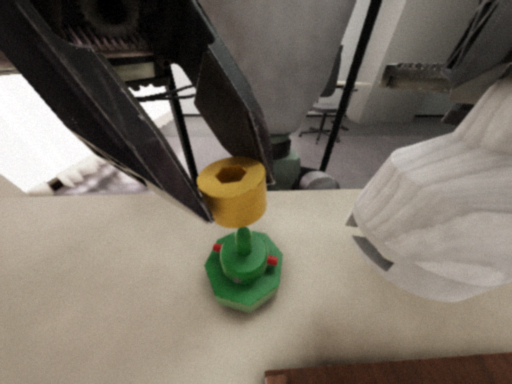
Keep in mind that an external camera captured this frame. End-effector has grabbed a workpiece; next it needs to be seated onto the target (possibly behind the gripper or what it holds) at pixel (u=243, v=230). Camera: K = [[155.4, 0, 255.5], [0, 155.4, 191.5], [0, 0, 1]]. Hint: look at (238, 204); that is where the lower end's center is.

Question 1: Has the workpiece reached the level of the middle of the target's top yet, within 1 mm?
no
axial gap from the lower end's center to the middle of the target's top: 16.5 mm
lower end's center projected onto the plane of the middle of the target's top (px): (240, 228)
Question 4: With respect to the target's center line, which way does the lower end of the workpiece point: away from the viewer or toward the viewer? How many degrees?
away, 3°
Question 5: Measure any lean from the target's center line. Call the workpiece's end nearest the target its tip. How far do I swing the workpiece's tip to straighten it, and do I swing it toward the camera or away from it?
3°, toward the camera
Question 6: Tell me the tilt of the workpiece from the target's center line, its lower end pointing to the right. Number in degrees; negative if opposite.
6
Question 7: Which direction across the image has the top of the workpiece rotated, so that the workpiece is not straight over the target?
Left
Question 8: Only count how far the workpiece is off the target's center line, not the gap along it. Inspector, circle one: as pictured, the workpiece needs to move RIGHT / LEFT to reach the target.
Right
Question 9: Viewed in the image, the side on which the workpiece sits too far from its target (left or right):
Left
